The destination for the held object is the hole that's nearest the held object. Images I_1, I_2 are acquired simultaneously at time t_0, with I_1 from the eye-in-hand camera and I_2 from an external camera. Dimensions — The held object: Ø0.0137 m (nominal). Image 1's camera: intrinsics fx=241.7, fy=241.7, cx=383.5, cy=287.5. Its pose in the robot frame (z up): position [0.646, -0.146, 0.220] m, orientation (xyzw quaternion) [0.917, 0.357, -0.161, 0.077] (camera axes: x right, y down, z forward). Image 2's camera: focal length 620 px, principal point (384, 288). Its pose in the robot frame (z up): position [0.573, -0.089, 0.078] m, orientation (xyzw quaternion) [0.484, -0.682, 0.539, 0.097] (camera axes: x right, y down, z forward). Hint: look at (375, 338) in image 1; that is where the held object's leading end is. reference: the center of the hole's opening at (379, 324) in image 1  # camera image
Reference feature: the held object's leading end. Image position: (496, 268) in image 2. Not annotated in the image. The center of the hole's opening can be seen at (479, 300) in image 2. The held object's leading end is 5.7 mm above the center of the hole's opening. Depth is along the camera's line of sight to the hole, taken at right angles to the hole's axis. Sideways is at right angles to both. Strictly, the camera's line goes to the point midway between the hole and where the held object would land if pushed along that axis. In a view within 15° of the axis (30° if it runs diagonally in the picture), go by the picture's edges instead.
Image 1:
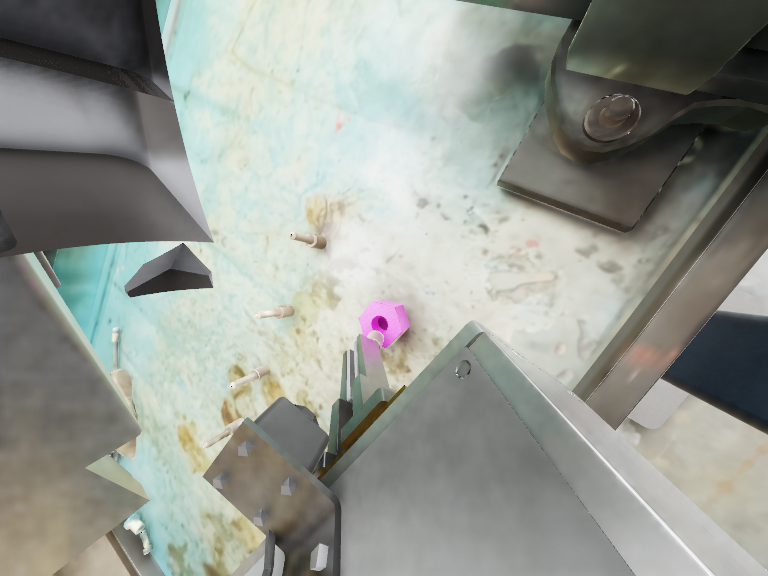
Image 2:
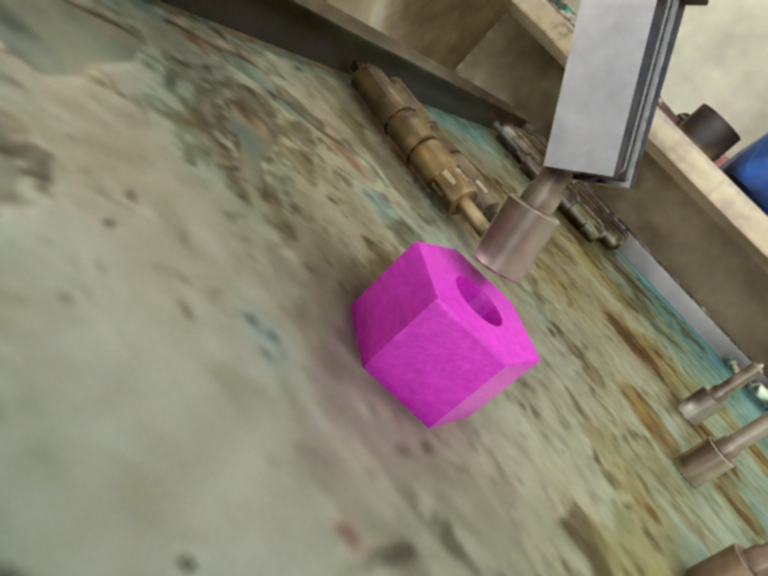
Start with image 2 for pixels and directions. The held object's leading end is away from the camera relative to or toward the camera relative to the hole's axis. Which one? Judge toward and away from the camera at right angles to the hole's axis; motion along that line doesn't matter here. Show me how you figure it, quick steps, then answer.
Image 2: leading end at (496, 268), hole at (479, 300)
Image 1: leading end at (375, 338), hole at (379, 324)
Let g be the gap along the axis, d the offset away from image 2's camera, and s the offset downward in image 2
s ≈ -3.1 mm
In image 2 it looks 8.4 mm out along the axis: 0.95 g + 0.31 d = 8.4
In image 1 it looks 8.7 mm across the axis (down is positive): 0.65 d - 0.76 s = 8.7
Solving: g = 5.7 mm, d = 9.8 mm
So: away
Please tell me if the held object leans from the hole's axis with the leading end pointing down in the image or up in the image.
down
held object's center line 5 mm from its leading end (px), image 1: (374, 340)
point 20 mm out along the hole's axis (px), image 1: (369, 329)
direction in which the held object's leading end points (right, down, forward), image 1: [0.14, -0.19, 0.97]
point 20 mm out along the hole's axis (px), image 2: (544, 243)
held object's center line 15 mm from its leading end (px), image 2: (529, 215)
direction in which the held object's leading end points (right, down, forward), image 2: [-0.48, 0.83, 0.29]
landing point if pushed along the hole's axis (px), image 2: (479, 283)
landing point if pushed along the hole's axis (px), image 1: (378, 336)
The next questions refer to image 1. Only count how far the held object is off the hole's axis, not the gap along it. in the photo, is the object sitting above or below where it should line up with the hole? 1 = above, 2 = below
2
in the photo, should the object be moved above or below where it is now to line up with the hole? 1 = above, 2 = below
1
